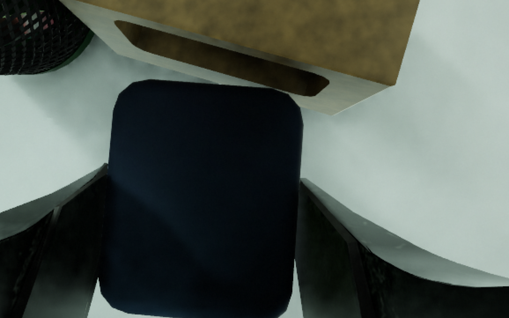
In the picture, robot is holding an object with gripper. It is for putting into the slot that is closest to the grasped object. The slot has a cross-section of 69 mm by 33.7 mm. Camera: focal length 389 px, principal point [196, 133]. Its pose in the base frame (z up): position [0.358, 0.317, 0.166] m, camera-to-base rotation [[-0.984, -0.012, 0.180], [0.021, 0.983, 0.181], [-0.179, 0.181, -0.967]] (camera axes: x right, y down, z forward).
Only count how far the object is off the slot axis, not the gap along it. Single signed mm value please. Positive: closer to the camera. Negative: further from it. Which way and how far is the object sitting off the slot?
-14.9
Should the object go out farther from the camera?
No
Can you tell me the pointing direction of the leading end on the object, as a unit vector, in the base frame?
[-0.06, -0.97, -0.24]
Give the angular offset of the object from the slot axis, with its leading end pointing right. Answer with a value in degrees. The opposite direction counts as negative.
-12.7
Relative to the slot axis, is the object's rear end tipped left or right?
right
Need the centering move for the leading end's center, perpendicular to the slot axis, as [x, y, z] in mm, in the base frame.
[-3.3, -3.1, 14.2]
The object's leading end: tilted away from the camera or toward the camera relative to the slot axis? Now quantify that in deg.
0.2° away
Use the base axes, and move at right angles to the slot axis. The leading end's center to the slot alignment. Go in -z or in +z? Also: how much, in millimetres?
14.2 mm +z
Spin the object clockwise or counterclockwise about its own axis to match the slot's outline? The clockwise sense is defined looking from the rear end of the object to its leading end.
counterclockwise
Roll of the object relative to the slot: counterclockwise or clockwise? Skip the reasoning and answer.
clockwise
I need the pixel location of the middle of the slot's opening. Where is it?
[219, 61]
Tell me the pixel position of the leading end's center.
[210, 88]
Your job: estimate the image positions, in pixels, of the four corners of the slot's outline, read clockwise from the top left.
[107, 16], [335, 78], [311, 98], [136, 49]
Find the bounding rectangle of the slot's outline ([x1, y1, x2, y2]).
[107, 16, 335, 98]
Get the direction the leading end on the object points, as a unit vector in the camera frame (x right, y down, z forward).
[0.08, -1.00, 0.05]
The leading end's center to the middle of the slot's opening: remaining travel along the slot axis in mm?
6.9 mm
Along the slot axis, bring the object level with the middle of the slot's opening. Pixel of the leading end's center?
[215, 70]
